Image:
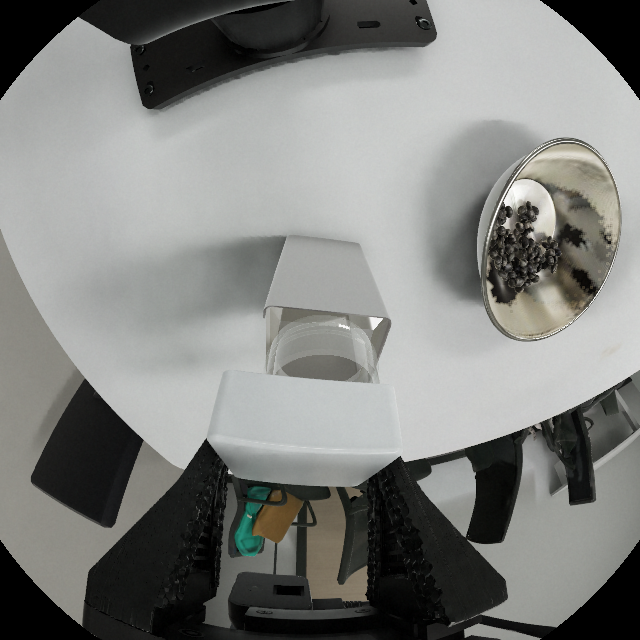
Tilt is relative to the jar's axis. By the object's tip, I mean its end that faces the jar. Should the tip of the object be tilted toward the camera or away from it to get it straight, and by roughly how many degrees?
Away from the camera, 9°

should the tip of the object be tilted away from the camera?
yes

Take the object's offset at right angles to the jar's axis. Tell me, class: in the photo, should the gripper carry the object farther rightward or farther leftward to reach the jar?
It should carry it farther rightward.
